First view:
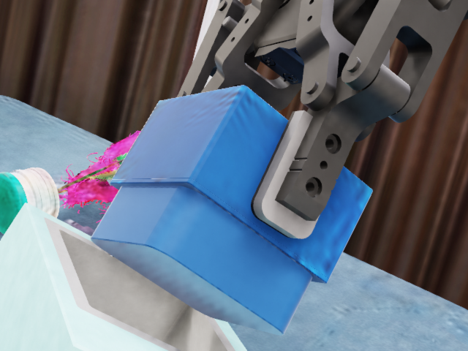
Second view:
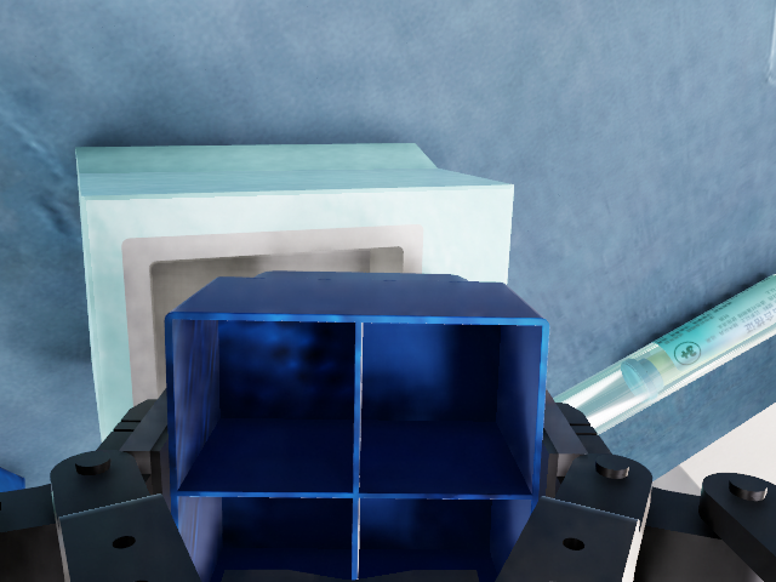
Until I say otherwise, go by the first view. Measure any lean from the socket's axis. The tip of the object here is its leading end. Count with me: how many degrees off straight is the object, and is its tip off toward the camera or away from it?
21.9 degrees, toward the camera.
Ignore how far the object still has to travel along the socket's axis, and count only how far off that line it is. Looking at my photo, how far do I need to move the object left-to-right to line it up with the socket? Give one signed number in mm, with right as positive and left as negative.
-7 mm
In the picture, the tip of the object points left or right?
right
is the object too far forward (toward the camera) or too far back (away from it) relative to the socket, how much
too far forward, 13 mm
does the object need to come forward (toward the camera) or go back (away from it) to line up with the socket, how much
back, 13 mm
